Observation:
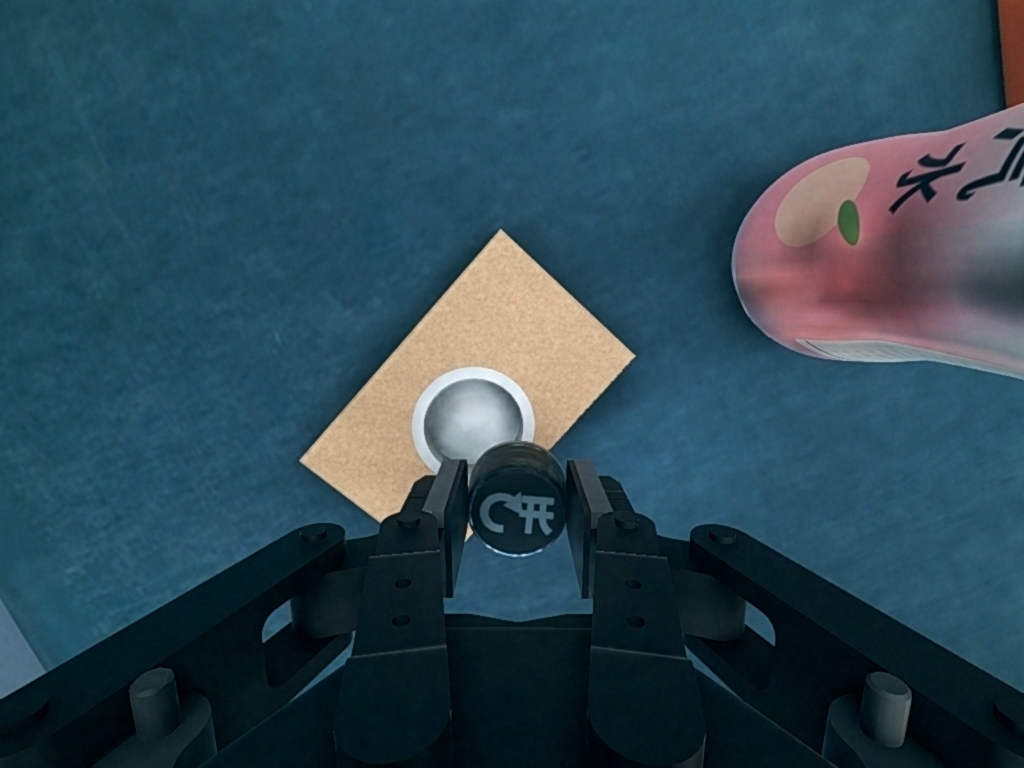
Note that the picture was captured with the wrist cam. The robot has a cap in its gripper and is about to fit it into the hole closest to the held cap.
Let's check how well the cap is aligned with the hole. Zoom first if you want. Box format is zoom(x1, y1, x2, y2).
zoom(400, 360, 710, 670)
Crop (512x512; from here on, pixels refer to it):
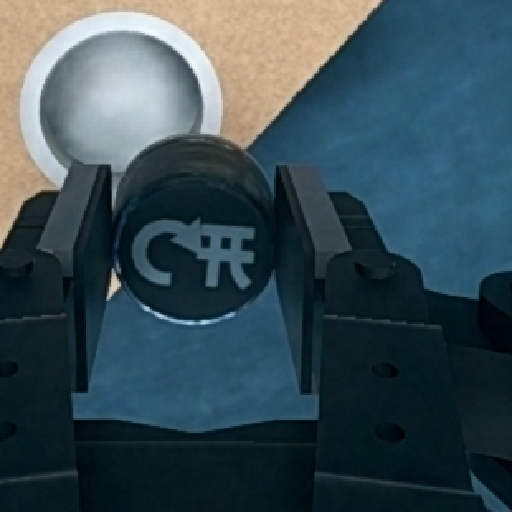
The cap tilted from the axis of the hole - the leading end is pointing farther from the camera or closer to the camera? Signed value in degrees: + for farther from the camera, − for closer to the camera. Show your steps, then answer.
Leading end at (194, 206)
10 mm back along its center line: (193, 230)
If it were straight, that would be at (199, 226)
The difference has a component of 2.6 px farther from the camera
At about 5.16 px/mm, that's 2.6 / 5.16 = 0.5 mm
Its rear end leans asin(0.5 / 10) = 3° that way, so its leading end points closer to the camera
=> -3
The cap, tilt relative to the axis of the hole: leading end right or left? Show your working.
Leading end at (194, 206)
10 mm back along its center line: (193, 230)
If it were straight, that would be at (199, 226)
The difference has a component of 6.1 px left
At about 5.49 px/mm, that's 6.1 / 5.49 = 1.1 mm
Its rear end leans asin(1.1 / 10) = 6° that way, so its leading end points right
=> right
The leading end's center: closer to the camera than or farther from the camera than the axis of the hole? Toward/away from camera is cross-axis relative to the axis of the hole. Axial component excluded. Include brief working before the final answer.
Leading end at (194, 206), hole at (122, 111)
Gap along the axis ≈ 21.7 mm
Pushed straight in, it lands at (184, 169)
Its miss has a component of 67.6 px farther from the camera
Scale that way ≈ 4.45 px/mm
Offset = 67.6 / 4.45 = 15.2 mm
=> farther
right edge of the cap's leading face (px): (273, 196)
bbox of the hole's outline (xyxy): [38, 30, 203, 189]
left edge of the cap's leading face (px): (116, 215)
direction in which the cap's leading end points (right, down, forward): [0.02, -0.25, 0.97]
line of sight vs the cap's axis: 25 deg
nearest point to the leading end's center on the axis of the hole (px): (123, 141)
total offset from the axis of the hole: 19.0 mm
